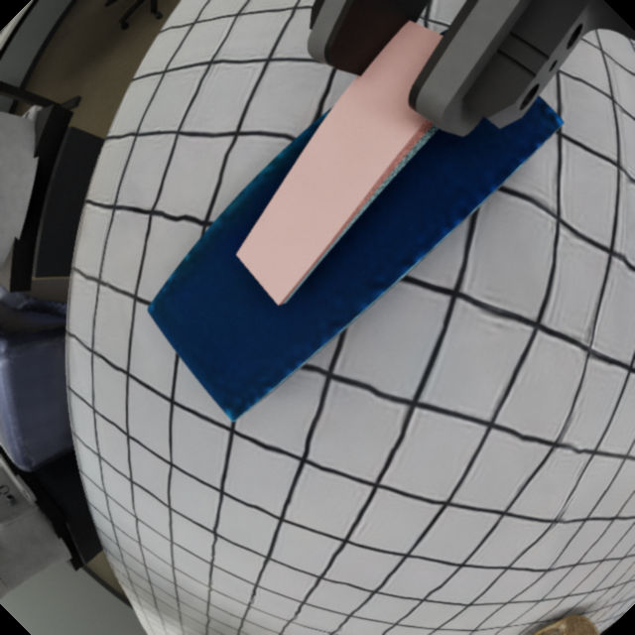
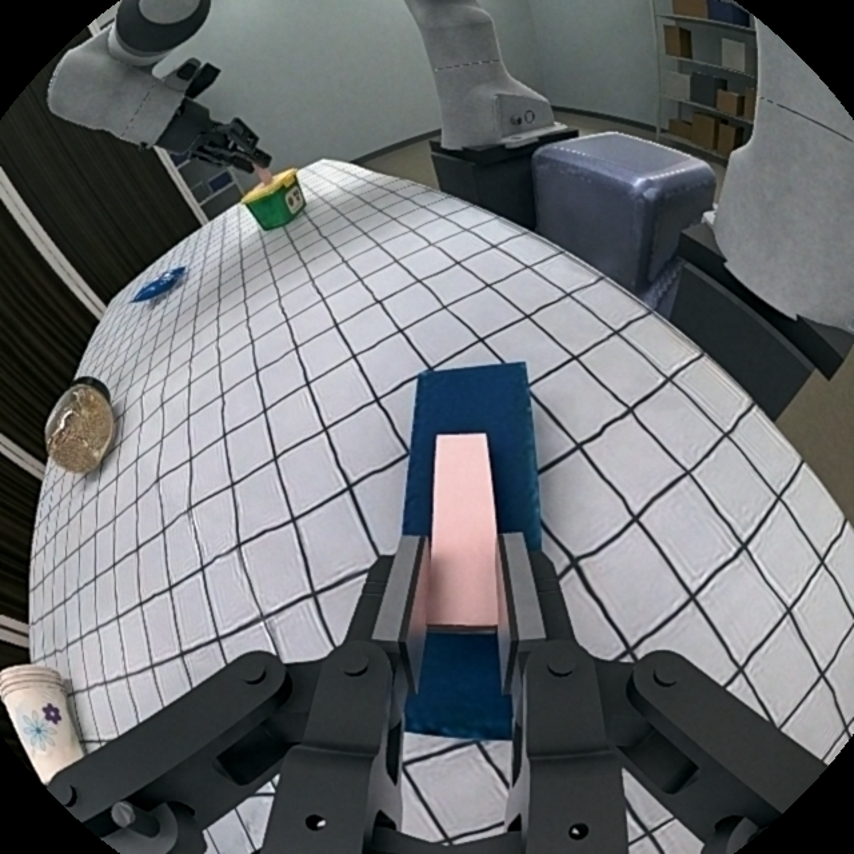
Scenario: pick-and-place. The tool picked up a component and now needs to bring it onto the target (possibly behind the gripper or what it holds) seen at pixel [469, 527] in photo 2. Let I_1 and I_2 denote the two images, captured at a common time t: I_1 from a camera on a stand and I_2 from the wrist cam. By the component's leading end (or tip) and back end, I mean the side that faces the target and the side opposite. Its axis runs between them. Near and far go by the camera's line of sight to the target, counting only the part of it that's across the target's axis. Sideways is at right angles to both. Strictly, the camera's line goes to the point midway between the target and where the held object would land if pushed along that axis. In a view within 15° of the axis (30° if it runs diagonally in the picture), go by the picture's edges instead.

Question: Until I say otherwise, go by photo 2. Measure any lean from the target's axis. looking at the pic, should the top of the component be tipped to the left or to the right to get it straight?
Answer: left
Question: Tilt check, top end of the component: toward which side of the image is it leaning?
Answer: Right
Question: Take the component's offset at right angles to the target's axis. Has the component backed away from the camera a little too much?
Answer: No
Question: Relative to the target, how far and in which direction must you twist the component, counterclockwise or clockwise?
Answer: Twist it 3° clockwise.
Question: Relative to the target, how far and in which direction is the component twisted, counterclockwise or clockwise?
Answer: It's twisted 3° counterclockwise.
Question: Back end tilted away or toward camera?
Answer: away
